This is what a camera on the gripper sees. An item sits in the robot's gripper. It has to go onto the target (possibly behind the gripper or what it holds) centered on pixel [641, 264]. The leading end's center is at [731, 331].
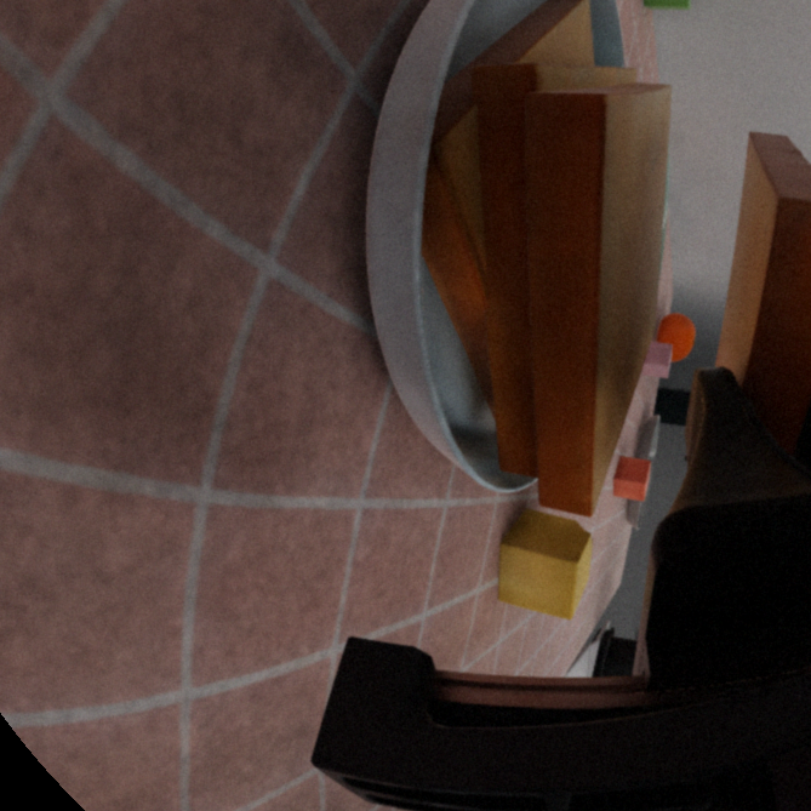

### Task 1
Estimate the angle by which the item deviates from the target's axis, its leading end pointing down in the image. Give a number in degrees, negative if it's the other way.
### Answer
-1
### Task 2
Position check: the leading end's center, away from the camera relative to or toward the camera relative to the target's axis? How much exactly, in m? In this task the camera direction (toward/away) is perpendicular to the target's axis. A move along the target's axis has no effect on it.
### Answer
Unclear from this view: somewhere between 0.004 m toward and 0.008 m away. A closer look or another angle would help.
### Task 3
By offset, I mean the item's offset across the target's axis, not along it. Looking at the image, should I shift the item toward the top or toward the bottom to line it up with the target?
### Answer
Shift it toward the top of the image.
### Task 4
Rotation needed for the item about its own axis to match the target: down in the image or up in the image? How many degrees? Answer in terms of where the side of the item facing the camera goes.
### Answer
down, 1°
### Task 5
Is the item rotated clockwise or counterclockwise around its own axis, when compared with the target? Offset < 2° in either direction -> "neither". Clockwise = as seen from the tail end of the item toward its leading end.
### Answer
neither
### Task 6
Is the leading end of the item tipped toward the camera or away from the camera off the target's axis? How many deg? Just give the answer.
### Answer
toward, 1°
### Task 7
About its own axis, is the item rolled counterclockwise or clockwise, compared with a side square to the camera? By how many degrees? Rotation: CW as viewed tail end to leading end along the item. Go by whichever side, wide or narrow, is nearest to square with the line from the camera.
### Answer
counterclockwise, 28°
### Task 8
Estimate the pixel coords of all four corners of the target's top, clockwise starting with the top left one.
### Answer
[605, 95], [672, 81], [654, 330], [592, 520]
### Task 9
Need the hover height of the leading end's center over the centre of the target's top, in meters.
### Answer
0.031 m
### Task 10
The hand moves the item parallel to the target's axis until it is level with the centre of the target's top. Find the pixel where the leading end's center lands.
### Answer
[635, 318]
